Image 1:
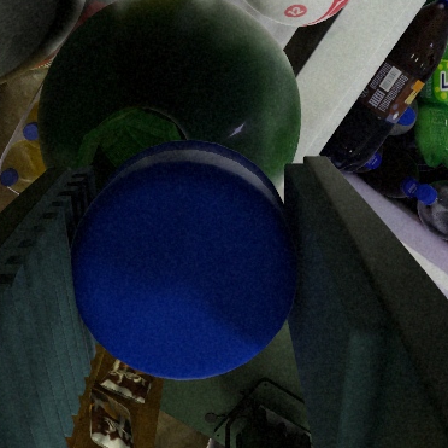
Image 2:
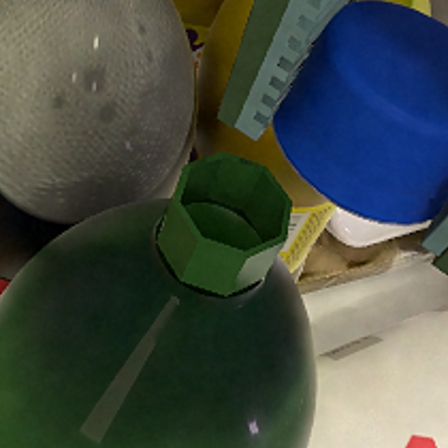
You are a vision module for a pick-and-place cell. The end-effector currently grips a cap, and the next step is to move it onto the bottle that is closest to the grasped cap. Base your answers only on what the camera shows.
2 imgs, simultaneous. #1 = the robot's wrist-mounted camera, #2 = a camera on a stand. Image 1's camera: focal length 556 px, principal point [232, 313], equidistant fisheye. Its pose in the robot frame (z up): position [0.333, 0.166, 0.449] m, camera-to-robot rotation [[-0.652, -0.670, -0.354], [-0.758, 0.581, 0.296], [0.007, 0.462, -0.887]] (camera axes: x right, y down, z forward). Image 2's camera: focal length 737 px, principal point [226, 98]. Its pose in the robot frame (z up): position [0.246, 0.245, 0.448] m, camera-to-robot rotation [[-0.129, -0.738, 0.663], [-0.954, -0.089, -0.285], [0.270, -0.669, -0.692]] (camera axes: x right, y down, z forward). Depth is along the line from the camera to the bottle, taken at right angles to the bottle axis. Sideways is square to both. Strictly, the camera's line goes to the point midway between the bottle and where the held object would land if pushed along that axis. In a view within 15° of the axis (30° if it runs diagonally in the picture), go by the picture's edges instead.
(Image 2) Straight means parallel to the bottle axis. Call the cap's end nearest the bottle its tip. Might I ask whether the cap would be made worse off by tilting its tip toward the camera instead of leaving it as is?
Yes
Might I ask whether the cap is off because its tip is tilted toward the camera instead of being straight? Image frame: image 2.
Yes
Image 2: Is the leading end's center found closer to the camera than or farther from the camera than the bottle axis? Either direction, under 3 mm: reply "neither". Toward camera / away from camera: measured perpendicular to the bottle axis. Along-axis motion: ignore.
Closer
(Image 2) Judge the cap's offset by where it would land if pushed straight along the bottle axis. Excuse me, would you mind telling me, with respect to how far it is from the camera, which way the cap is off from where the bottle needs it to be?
Too near the camera
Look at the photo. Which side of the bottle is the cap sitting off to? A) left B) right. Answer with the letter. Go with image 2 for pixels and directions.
B
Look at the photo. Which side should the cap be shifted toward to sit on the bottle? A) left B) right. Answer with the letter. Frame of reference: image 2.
A
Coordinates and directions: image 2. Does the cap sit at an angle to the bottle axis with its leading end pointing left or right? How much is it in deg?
Left, 2 deg
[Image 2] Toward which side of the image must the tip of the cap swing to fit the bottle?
Right
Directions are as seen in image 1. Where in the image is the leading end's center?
[188, 241]
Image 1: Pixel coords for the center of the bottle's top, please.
[127, 176]
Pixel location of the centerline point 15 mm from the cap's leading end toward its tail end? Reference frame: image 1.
[182, 272]
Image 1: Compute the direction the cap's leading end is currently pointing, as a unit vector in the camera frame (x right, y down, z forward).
[-0.03, -0.39, 0.92]
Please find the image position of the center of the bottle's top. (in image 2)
[234, 202]
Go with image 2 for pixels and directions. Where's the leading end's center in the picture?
[363, 144]
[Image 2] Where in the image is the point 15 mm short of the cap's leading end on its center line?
[409, 76]
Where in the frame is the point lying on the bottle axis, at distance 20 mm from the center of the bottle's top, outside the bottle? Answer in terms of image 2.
[264, 138]
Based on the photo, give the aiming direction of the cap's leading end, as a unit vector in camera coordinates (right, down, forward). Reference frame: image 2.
[-0.33, 0.69, 0.64]
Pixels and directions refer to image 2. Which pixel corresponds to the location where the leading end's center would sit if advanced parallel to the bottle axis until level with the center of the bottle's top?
[292, 256]
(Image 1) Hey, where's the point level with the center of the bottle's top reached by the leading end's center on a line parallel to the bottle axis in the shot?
[199, 186]
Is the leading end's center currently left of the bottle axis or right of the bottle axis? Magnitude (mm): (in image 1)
Right, 15 mm
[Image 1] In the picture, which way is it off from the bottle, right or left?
right
